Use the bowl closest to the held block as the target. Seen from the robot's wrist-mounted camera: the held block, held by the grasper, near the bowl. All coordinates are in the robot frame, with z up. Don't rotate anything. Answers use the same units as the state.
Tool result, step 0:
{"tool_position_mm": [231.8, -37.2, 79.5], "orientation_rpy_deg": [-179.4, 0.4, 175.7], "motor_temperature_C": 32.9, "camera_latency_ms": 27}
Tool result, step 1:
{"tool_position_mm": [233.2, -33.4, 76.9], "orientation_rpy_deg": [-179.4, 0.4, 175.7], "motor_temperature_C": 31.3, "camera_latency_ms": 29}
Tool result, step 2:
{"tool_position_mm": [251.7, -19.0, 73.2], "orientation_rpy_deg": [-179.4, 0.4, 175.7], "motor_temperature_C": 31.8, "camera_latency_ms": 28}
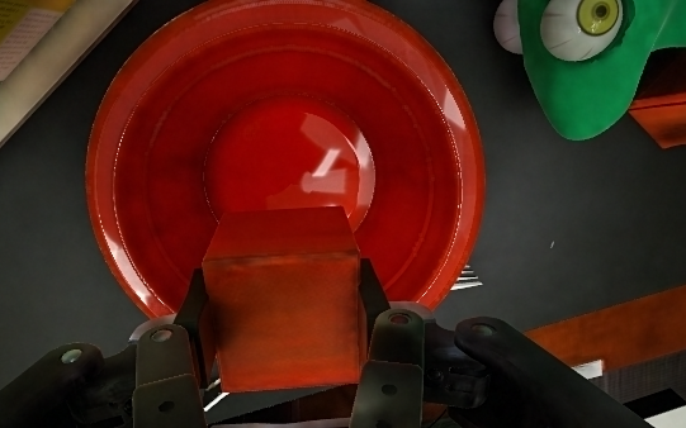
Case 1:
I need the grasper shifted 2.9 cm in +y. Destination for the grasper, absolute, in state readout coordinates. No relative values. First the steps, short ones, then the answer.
Now at [251.7, -19.0, 73.2]
Move by [0.0, 29.0, 0.0]
x: 251.7 + 0.0 = 251.7
y: -19.0 + 29.0 = 10.0
z: 73.2 + 0.0 = 73.2
=> [251.7, 10.0, 73.2]
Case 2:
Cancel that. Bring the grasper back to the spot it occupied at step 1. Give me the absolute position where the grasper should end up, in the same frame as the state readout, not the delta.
[233.2, -33.4, 76.9]
